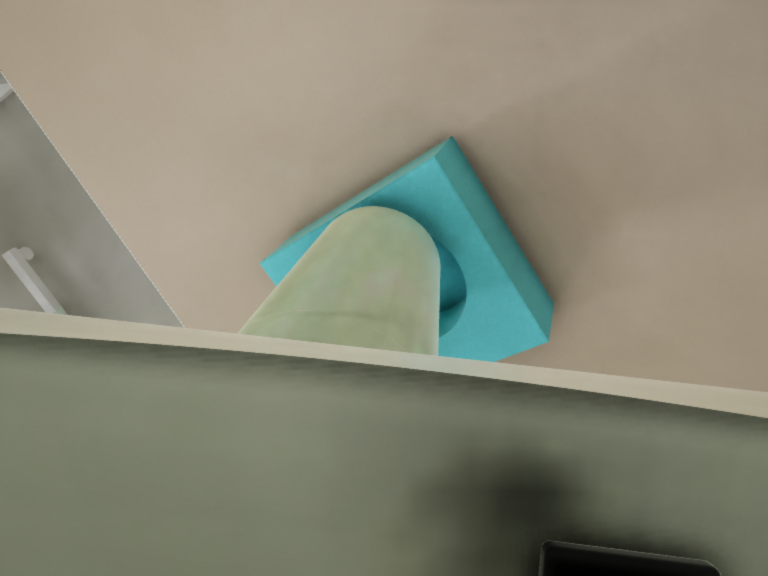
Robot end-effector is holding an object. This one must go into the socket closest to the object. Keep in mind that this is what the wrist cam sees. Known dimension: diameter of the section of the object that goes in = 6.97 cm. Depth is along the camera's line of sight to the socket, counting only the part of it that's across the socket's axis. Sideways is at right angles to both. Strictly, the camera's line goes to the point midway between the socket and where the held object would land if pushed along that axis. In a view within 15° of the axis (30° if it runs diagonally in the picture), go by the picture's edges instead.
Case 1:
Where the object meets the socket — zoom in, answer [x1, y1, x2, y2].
[160, 100, 520, 460]
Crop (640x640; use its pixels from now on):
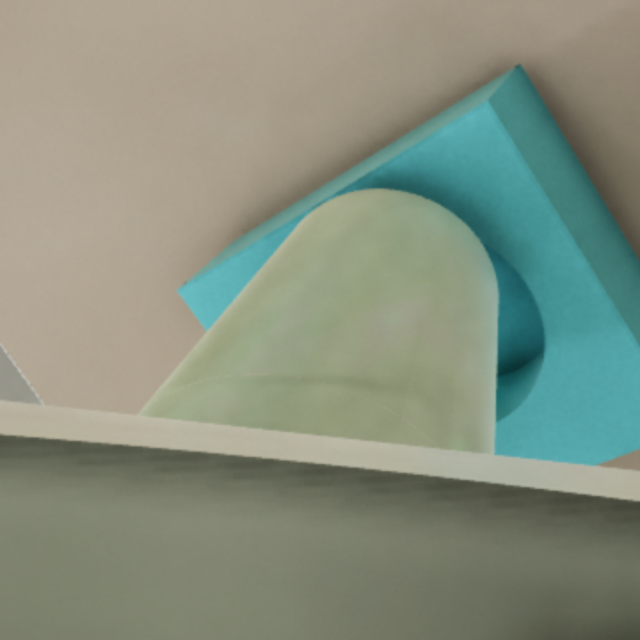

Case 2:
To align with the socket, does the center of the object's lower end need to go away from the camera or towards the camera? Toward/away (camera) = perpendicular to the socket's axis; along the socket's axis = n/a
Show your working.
Leading end at [388, 289], socket at [428, 333]
Gap along the axis ≈ 11.6 mm
Pushed straight in, it lands at [400, 273]
Its miss has a component of 33.1 px towards the camera
Scale that way ≈ 2.79 px/mm
Offset = 33.1 / 2.79 = 11.9 mm
So: Away

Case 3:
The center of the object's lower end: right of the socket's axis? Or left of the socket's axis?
Left

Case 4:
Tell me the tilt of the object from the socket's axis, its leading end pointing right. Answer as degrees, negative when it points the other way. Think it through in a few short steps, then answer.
Leading end at [388, 289]
50 mm back along its center line: [353, 381]
If it were straight, that would be at [325, 372]
The difference has a component of 27.9 px right
At about 3.96 px/mm, that's 27.9 / 3.96 = 7.0 mm
Its tail end leans asin(7.0 / 50) = 8° that way, so its leading end points left
So: -8

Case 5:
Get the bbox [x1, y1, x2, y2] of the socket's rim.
[319, 223, 544, 432]

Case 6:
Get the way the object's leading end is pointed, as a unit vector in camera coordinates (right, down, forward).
[0.17, -0.50, 0.85]

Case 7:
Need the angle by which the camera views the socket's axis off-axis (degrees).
32°

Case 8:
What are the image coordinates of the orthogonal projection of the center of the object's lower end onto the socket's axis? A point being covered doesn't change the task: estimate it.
[417, 350]
